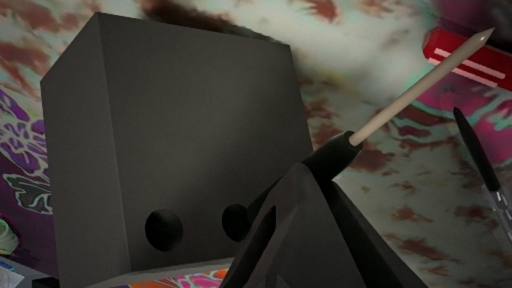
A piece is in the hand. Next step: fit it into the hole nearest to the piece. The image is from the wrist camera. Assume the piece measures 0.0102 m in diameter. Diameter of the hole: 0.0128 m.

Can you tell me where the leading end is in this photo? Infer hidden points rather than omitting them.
[257, 218]

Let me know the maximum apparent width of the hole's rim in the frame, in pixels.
40 px

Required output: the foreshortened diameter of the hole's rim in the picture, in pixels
31 px

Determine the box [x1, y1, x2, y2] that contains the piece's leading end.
[244, 205, 268, 231]

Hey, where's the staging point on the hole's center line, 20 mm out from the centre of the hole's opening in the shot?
[276, 209]

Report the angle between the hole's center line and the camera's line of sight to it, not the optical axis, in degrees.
38 degrees

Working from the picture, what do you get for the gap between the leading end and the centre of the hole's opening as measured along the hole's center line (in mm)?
12.0 mm

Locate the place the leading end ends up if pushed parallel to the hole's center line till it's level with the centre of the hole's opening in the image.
[234, 226]

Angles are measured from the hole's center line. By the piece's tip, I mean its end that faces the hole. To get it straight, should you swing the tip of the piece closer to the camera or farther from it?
closer

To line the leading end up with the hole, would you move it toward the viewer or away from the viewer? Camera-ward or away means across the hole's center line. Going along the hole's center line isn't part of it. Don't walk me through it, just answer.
Away

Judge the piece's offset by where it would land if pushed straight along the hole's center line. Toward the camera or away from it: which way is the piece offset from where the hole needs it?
Toward

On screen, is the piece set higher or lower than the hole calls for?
lower
